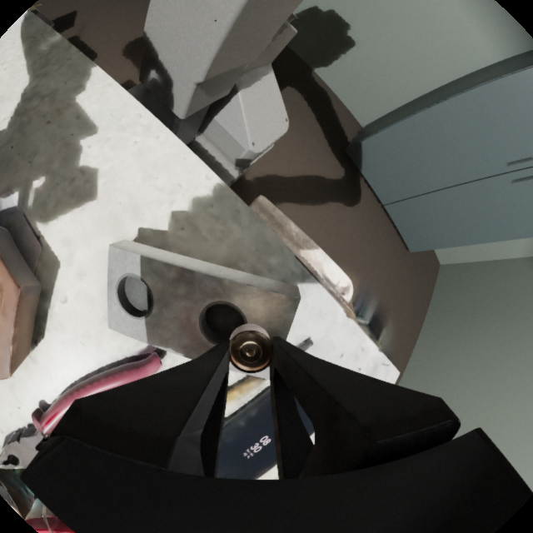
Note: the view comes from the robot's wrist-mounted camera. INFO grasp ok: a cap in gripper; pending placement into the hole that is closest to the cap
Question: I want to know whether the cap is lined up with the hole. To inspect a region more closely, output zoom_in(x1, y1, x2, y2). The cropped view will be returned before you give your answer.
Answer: zoom_in(170, 230, 360, 420)
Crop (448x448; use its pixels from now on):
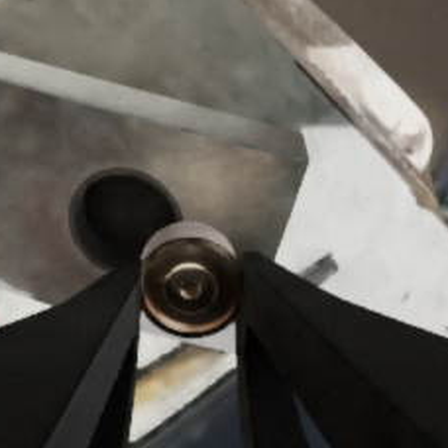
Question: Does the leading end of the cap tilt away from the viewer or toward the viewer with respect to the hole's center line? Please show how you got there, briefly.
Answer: Leading end at x=188, y=269
10 mm back along its center line: x=188, y=290
If it were straight, that would be at x=183, y=299
The difference has a component of 9.4 px toward the viewer
At about 4.42 px/mm, that's 9.4 / 4.42 = 2.1 mm
Its rear end leans asin(2.1 / 10) = 12° that way, so its leading end points away from the viewer
Answer: away
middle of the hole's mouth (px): x=125, y=225
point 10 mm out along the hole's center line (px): x=115, y=249
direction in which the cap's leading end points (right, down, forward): [-0.06, -0.08, 1.00]
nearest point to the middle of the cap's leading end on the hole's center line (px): x=109, y=263
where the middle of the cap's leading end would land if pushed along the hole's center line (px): x=195, y=229
